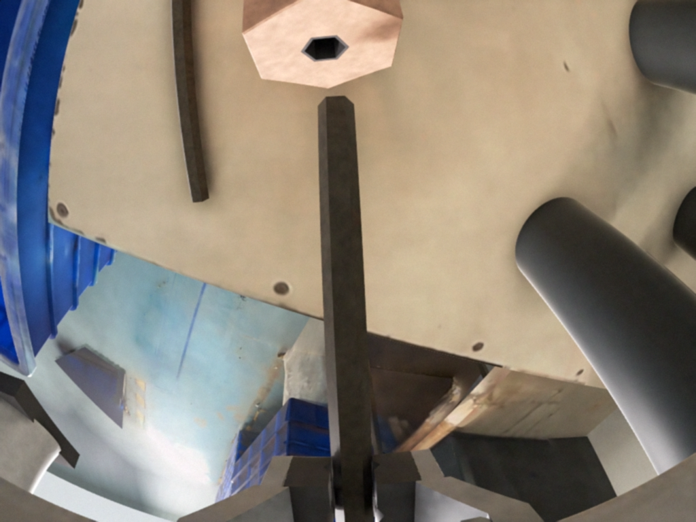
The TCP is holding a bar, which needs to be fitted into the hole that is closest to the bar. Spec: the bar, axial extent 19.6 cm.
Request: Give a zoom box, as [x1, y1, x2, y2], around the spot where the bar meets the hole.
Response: [220, 0, 460, 240]
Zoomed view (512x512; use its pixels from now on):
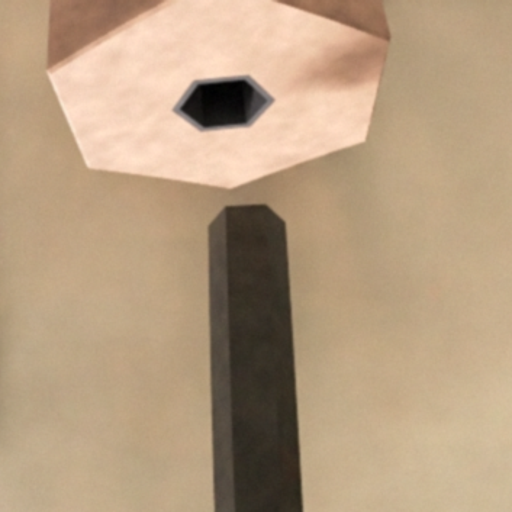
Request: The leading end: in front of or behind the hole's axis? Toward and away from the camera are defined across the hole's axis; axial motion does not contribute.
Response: behind
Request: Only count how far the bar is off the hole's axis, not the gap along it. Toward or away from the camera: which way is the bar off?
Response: Away from the camera
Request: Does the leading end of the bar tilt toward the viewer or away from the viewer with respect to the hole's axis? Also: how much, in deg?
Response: 7 degrees away
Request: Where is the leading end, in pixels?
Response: (246, 223)
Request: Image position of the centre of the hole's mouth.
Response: (223, 104)
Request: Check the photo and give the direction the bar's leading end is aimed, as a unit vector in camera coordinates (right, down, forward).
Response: [-0.05, -0.99, 0.14]
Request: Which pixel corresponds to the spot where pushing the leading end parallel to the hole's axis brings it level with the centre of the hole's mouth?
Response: (235, 122)
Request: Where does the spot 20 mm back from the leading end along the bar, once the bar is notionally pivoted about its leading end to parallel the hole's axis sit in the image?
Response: (262, 365)
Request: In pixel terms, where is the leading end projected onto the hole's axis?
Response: (234, 208)
